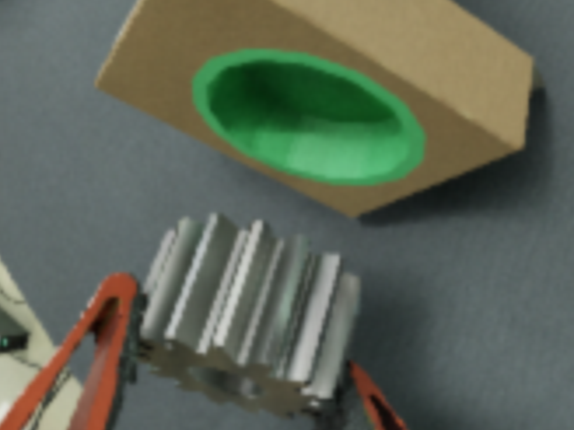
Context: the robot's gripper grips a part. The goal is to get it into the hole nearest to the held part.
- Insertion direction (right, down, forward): [0.27, -0.84, 0.46]
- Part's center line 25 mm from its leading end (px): [227, 381]
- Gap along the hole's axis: 29.2 mm
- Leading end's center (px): [263, 269]
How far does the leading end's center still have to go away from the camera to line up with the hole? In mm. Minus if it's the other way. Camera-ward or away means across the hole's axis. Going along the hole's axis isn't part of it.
-11.0
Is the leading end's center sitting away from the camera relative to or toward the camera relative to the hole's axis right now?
Away
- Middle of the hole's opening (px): [305, 125]
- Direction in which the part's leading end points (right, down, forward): [0.25, -0.78, 0.58]
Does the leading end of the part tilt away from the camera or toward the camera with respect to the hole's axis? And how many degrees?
Away, 8°
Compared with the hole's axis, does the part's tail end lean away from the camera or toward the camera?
Toward
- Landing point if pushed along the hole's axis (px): [302, 149]
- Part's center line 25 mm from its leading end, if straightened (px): [226, 384]
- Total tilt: 8°
